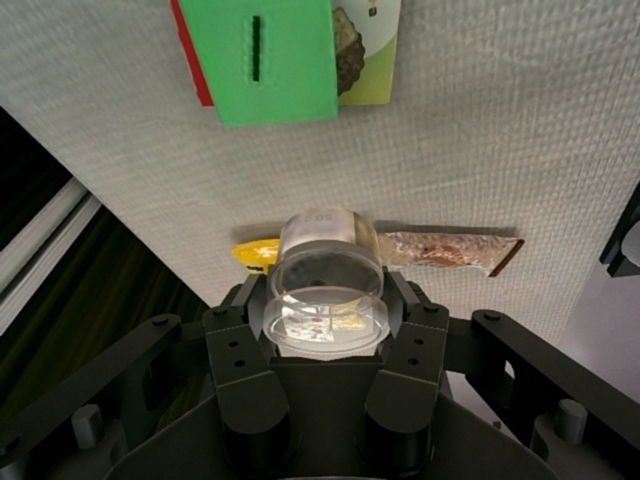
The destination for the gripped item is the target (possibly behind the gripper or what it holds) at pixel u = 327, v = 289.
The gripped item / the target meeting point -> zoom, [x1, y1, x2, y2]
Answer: [250, 220, 450, 420]
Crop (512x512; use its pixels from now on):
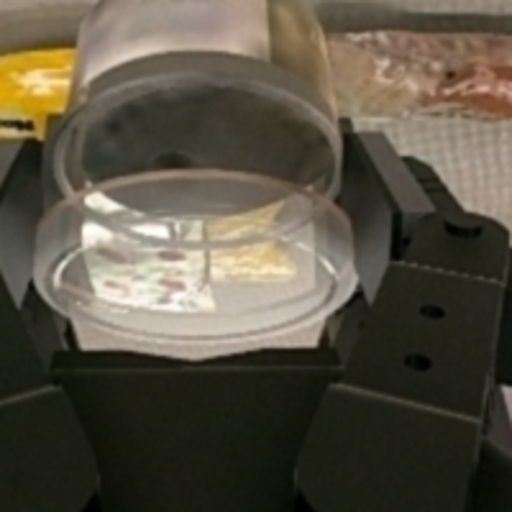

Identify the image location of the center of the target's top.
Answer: [198, 177]

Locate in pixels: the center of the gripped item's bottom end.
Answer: [195, 251]

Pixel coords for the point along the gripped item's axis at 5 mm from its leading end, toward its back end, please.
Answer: [195, 275]

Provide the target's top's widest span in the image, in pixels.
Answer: 295 px

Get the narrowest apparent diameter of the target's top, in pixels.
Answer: 175 px

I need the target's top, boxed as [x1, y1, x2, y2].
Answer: [52, 78, 347, 253]

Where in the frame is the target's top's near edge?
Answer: [199, 77]

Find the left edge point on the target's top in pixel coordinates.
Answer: [51, 175]

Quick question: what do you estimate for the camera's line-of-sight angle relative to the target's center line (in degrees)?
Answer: 55°

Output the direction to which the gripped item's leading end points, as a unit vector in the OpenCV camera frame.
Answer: [0.01, -0.78, 0.63]

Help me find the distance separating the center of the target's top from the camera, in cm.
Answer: 16.7 cm

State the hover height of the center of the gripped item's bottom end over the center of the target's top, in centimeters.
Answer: 1.31 cm

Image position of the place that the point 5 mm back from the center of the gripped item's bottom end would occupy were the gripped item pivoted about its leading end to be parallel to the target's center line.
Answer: [194, 274]

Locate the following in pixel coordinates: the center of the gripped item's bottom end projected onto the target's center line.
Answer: [198, 233]

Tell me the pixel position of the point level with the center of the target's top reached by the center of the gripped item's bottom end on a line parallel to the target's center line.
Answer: [195, 195]

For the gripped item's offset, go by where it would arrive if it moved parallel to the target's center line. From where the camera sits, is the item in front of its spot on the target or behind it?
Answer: behind

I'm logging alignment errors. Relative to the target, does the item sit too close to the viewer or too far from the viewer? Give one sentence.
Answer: It sits too far from the viewer.

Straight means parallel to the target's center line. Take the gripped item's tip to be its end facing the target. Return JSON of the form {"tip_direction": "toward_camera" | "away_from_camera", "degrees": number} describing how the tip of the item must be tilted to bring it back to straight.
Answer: {"tip_direction": "away_from_camera", "degrees": 5}
